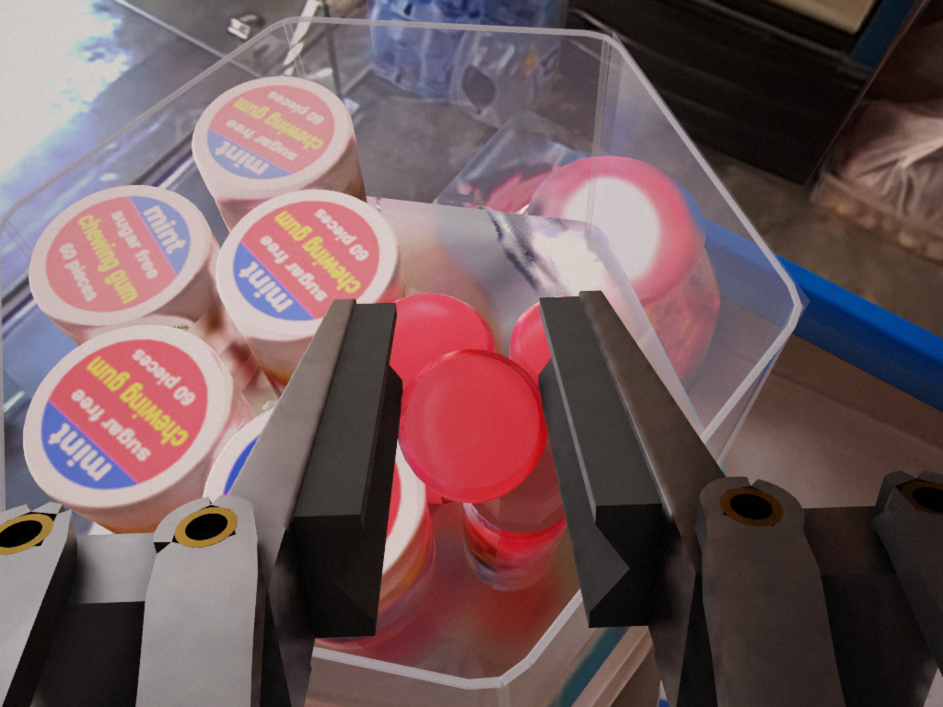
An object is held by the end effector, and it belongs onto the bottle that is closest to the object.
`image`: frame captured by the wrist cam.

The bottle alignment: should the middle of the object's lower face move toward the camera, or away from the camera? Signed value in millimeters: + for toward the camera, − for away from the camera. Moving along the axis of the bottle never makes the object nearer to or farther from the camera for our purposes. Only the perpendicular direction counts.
0.4
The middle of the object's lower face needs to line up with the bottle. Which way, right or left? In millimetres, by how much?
11.9 mm right
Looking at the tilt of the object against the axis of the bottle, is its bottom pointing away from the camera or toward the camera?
away
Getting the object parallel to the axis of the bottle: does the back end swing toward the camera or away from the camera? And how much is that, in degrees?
14 degrees away
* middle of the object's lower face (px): (471, 433)
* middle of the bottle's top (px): (525, 453)
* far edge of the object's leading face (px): (478, 367)
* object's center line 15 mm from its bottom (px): (472, 423)
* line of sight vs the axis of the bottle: 20 degrees
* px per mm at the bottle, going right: 4.6
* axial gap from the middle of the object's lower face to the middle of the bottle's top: 7.3 mm
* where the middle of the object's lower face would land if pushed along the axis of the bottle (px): (471, 446)
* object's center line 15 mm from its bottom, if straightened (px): (471, 405)
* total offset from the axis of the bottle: 11.9 mm
